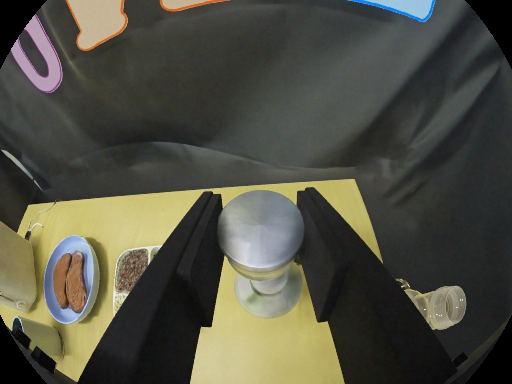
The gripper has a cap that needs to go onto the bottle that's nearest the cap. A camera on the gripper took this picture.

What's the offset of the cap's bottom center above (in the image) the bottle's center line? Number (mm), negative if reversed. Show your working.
Bottom at x=261, y=247, bottle at x=269, y=270
Gap along the axis ≈ 48.2 mm
Pushed straight on, it lands at x=263, y=272
Its miss has a component of 2.8 px toward the bottom of the picture
Scale that way ≈ 1.48 px/mm
Offset = 2.8 / 1.48 = 1.9 mm
Final answer: -1.9
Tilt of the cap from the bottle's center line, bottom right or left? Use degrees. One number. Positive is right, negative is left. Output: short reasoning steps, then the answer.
Bottom at x=261, y=247
20 mm back along its center line: x=260, y=227
If it were straight, that would be at x=259, y=226
The difference has a component of 1.5 px right
At about 3.09 px/mm, that's 1.5 / 3.09 = 0.5 mm
Its top leans asin(0.5 / 20) = 1° that way, so its bottom points left
Final answer: -1
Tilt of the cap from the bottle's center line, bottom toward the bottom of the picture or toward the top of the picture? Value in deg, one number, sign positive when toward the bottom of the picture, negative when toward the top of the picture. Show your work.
Bottom at x=261, y=247
20 mm back along its center line: x=260, y=227
If it were straight, that would be at x=259, y=226
The difference has a component of 1.1 px toward the bottom of the picture
At about 2.76 px/mm, that's 1.1 / 2.76 = 0.4 mm
Its top leans asin(0.4 / 20) = 1° that way, so its bottom points toward the top of the picture
Final answer: -1
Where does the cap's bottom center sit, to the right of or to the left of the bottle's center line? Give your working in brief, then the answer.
Bottom at x=261, y=247, bottle at x=269, y=270
Gap along the axis ≈ 48.2 mm
Pushed straight on, it lands at x=263, y=272
Its miss has a component of 6.0 px left
Scale that way ≈ 1.56 px/mm
Offset = 6.0 / 1.56 = 3.8 mm
Final answer: left
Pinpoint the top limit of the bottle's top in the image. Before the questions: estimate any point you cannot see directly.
x=268, y=250
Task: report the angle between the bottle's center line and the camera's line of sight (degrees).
13 degrees
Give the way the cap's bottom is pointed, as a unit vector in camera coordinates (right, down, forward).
[0.03, 0.58, 0.82]
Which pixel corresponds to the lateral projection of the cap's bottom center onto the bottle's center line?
x=270, y=243
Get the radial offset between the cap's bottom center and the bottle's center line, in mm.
4.3 mm
